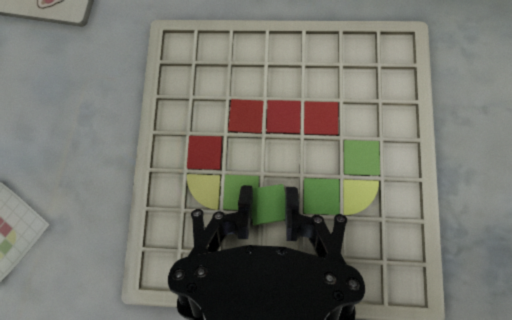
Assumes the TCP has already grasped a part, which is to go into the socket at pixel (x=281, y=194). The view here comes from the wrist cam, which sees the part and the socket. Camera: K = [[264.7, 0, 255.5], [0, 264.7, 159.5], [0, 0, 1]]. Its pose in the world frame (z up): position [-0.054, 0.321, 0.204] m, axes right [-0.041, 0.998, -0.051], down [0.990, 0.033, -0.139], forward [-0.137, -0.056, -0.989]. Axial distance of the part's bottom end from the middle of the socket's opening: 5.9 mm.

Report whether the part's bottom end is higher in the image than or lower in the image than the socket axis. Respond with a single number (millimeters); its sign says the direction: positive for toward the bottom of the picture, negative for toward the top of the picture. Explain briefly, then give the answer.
Leading end at (268, 205), socket at (281, 194)
Gap along the axis ≈ 5.9 mm
Pushed straight in, it lands at (268, 204)
Its miss has a component of 10.0 px toward the bottom of the picture
Scale that way ≈ 1.37 px/mm
Offset = 10.0 / 1.37 = 7.3 mm
So: 7.3

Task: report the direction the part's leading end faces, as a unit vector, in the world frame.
[0.31, 0.02, -0.95]

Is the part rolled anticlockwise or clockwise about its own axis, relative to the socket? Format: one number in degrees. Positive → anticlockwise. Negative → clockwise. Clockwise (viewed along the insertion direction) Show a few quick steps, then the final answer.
Across its leading end, its midline runs from (250, 207) to (286, 202)
Matched to the socket, that would run from (250, 204) to (286, 205)
So it's rolled about 11° anticlockwise
So: 11

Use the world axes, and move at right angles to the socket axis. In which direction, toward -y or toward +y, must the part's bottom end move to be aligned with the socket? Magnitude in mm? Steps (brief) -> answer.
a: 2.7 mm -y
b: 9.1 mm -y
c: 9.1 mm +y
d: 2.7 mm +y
Move to the right ≈ 9.4 mm, along [-0.04, 1.00, 0.00]
Move toward the bottom of the picture ≈ -7.3 mm, along [1.00, 0.04, 0.00]
y: 9.4 × 1.0 + -7.3 × 0.04 = 9.1 mm
So: c

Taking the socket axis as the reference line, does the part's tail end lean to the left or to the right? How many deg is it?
Can't tell exactly from this view: somewhere between 23° left and 23° right. A closer look or another angle would help.

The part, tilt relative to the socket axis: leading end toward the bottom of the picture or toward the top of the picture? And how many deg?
Can't tell exactly from this view: probably between 9° down and 55° down. A closer look or another angle would help.

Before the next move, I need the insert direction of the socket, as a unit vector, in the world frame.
[0.00, 0.00, -1.00]

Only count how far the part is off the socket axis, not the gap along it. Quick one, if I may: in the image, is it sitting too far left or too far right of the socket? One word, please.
left

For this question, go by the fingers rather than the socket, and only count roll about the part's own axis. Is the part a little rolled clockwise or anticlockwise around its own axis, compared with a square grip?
Anticlockwise

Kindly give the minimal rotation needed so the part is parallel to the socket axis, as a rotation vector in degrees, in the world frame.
[-1, 18, 0]
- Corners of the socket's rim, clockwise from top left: (263, 176), (300, 177), (299, 214), (262, 212)
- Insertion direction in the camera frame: [0.05, 0.14, 0.99]
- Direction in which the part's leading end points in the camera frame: [0.05, 0.44, 0.90]
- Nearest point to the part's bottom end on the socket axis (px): (281, 194)
